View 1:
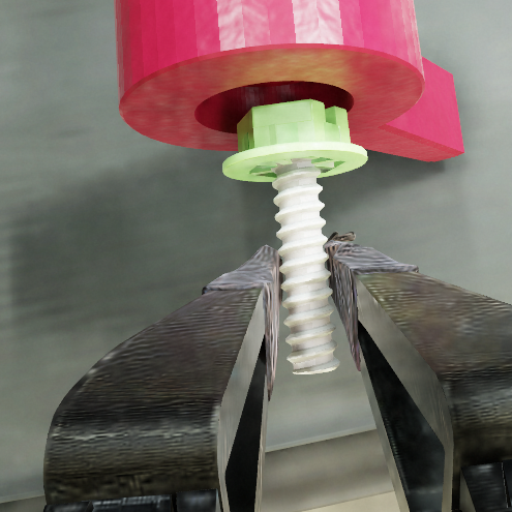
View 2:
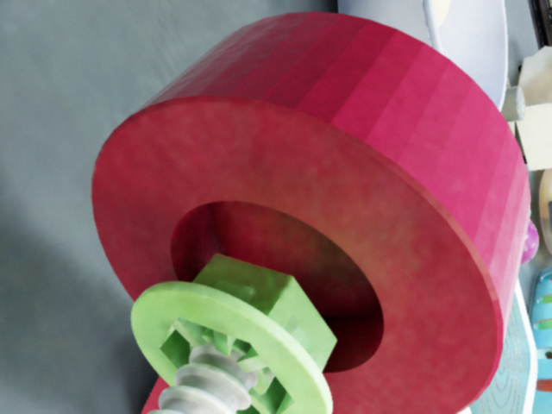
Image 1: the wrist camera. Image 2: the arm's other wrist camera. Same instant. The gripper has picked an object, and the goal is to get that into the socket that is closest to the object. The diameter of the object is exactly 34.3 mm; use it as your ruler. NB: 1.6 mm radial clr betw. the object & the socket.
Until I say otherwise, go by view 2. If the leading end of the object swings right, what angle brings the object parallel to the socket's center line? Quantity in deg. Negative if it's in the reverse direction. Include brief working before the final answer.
Leading end at (262, 312)
10 mm back along its center line: (232, 359)
If it were straight, that would be at (234, 359)
The difference has a component of 1.7 px left
At about 6.49 px/mm, that's 1.7 / 6.49 = 0.3 mm
Its tail end leans asin(0.3 / 10) = 2° that way, so its leading end points right
Answer: -2
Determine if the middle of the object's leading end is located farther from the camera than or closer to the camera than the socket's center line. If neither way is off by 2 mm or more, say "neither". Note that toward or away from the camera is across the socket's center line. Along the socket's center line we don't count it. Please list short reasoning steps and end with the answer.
View 2: leading end at (262, 312), socket at (270, 294)
View 1: leading end at (290, 116), socket at (275, 111)
Let g be the gap along the axis, d the offset away from view 2's camera, and s the offset to the right in view 2
s ≈ 0.5 mm
In view 2 it looks 3.2 mm out along the axis: 0.82 g + 0.58 d = 3.2
In view 1 it looks 3.7 mm across the axis (right is positive): 0.7 d + 0.71 s = 3.7
Solving: g = 0.5 mm, d = 4.8 mm
Answer: farther
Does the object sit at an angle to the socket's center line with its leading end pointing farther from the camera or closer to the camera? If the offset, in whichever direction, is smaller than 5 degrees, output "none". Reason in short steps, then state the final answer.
Leading end at (262, 312)
10 mm back along its center line: (232, 359)
If it were straight, that would be at (234, 359)
The difference has a component of 0.6 px farther from the camera
At about 3.16 px/mm, that's 0.6 / 3.16 = 0.2 mm
Its tail end leans asin(0.2 / 10) = 1° that way, so its leading end points closer to the camera
Answer: none
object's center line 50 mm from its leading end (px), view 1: (310, 327)
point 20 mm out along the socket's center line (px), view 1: (282, 193)
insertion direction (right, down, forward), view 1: [-0.10, -0.98, 0.18]
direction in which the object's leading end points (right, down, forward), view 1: [-0.09, -0.98, 0.15]
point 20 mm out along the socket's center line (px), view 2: (207, 397)
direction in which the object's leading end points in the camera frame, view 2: [0.45, -0.60, 0.66]
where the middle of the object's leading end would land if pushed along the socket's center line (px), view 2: (264, 310)
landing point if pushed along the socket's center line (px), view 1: (290, 113)
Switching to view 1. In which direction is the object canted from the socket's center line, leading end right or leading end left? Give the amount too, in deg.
0 degrees
